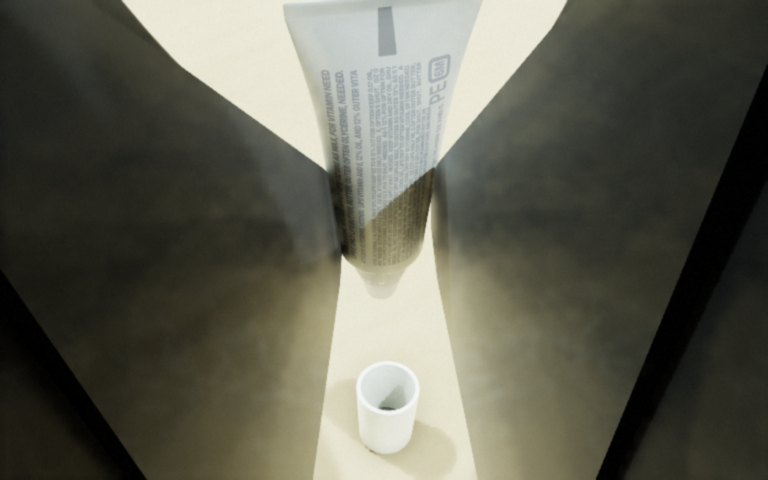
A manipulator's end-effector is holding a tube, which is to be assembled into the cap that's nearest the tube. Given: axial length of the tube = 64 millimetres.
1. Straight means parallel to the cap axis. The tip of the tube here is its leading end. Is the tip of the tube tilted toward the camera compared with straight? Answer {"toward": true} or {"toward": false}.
{"toward": false}
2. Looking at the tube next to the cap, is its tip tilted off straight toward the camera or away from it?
Its tip is tilted off away from the camera.
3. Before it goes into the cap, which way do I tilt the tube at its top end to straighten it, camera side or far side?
Far side
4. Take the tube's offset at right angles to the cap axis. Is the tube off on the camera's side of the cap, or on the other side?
the other side
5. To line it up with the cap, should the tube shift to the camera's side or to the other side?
the camera's side
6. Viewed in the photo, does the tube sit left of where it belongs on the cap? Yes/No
Yes
